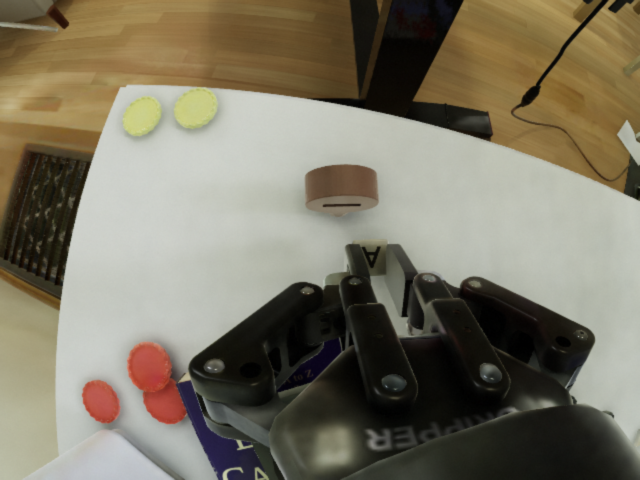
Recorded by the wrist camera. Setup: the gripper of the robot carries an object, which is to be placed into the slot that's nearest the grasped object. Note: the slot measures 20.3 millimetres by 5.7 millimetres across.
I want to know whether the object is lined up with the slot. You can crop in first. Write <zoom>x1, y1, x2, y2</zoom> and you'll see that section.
<zoom>290, 170, 430, 310</zoom>
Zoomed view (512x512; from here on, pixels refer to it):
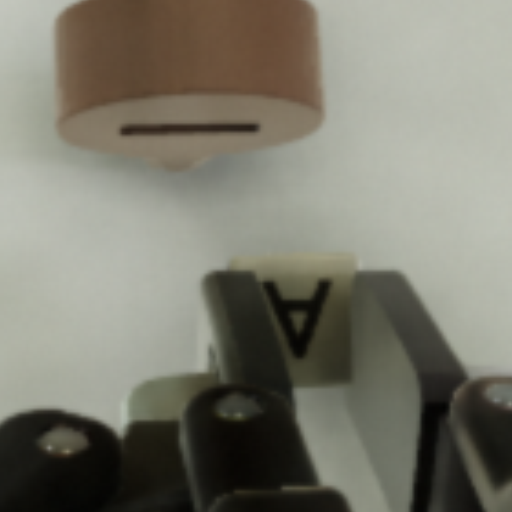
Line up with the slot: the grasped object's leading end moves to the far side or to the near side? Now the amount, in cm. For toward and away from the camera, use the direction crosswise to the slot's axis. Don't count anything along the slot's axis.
Can't tell exactly from this view: somewhere between 1.40 cm to the near side and 0.40 cm to the near side. A closer look or another angle would help.
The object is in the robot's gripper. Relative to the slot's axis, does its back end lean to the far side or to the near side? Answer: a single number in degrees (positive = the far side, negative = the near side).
-0.9
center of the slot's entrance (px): (190, 128)
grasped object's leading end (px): (293, 254)
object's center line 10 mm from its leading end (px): (296, 323)
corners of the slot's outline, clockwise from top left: (120, 125), (263, 122), (257, 132), (119, 135)
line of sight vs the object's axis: 81.9°
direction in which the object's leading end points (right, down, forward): [-0.02, -0.99, 0.14]
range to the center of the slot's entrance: 17.4 cm
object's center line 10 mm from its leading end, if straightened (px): (296, 323)
